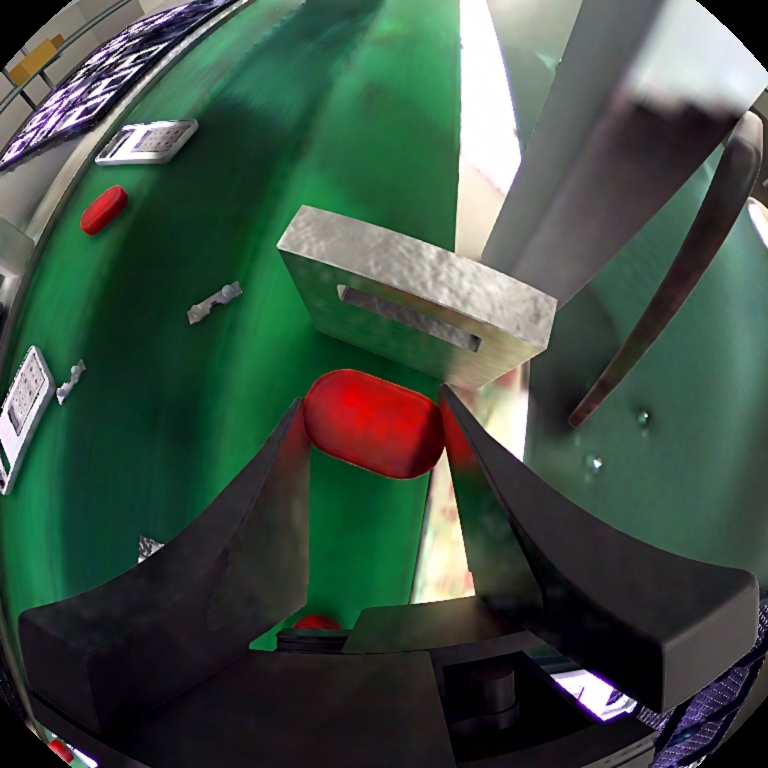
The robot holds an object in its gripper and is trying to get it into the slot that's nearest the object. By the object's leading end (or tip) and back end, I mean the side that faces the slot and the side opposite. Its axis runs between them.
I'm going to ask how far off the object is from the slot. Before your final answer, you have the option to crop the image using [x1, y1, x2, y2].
[300, 210, 580, 490]
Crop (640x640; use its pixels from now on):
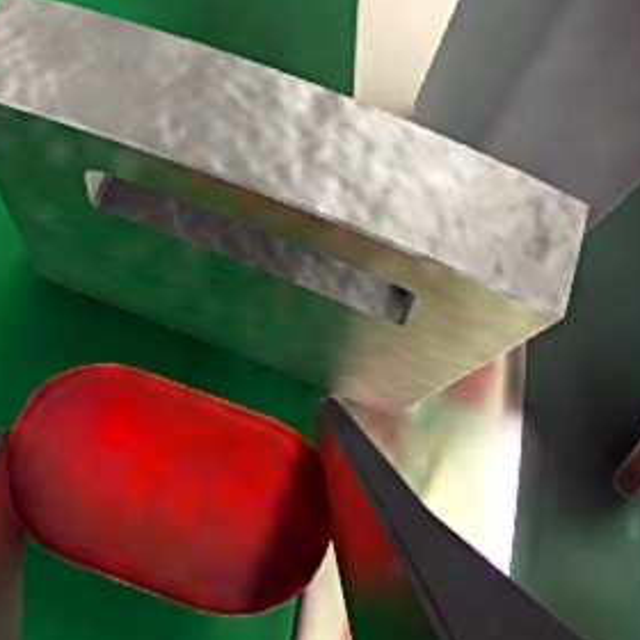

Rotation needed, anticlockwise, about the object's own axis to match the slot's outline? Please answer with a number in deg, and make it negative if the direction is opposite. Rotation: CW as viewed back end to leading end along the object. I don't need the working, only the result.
0

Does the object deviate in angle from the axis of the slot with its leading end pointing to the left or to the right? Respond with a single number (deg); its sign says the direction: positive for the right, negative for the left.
-1

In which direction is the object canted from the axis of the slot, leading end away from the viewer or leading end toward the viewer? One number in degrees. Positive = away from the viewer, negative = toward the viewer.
0

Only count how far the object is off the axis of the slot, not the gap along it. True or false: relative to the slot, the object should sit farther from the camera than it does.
False

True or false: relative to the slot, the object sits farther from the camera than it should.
True

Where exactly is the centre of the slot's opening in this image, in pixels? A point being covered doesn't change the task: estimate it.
(250, 247)

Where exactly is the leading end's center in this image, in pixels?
(204, 397)

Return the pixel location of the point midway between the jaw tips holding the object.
(156, 425)

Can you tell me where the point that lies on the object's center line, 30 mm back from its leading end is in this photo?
(142, 563)

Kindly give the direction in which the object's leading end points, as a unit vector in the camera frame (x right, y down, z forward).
[0.35, -0.92, 0.17]

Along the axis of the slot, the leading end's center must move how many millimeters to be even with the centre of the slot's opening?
23.9 mm

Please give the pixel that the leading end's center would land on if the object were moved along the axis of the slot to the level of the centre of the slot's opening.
(254, 274)
